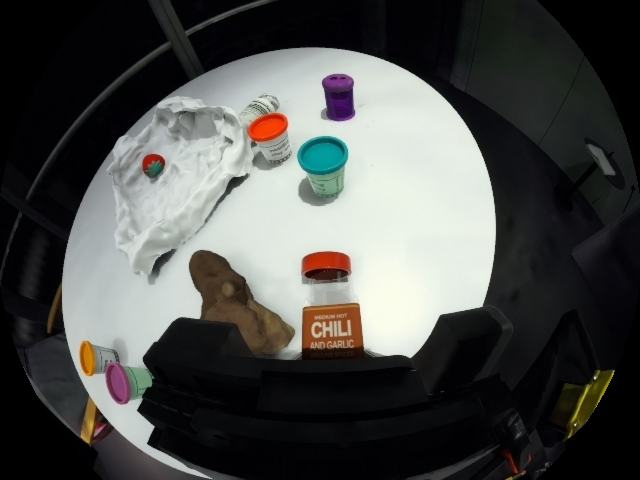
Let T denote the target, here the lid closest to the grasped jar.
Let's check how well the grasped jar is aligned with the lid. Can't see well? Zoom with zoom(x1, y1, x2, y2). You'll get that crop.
zoom(240, 240, 370, 370)
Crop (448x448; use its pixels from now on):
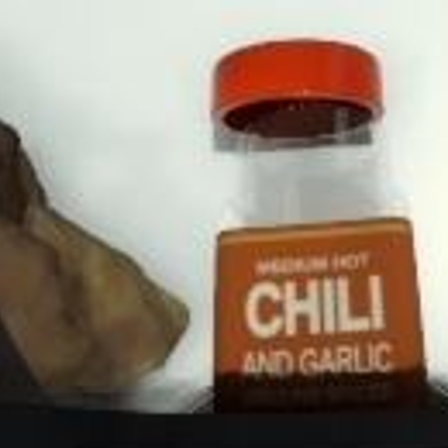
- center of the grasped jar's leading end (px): (314,144)
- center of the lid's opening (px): (297,118)
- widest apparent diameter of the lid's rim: 152 px
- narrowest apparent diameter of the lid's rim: 39 px
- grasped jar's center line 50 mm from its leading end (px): (322,338)
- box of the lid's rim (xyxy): [221, 96, 373, 136]
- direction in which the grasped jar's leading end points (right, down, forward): [-0.01, -0.76, 0.65]
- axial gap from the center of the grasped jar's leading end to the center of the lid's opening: 7 mm
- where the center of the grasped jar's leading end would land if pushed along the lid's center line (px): (313,118)
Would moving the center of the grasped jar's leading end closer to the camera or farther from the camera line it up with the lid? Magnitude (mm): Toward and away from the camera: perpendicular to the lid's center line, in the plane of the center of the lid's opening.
Unclear from this view: somewhere between 9 mm closer and 6 mm farther. I'd look again from closer, or from another side.
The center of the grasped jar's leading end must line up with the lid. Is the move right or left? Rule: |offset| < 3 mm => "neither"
left
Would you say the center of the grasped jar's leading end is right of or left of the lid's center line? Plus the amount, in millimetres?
right, 4 mm
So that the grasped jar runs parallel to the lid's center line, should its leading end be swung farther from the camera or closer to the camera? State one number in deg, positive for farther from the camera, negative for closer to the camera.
-17
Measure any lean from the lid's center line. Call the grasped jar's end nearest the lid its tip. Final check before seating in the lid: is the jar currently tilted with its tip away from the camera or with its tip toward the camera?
It is tilted with its tip 17° away from the camera.
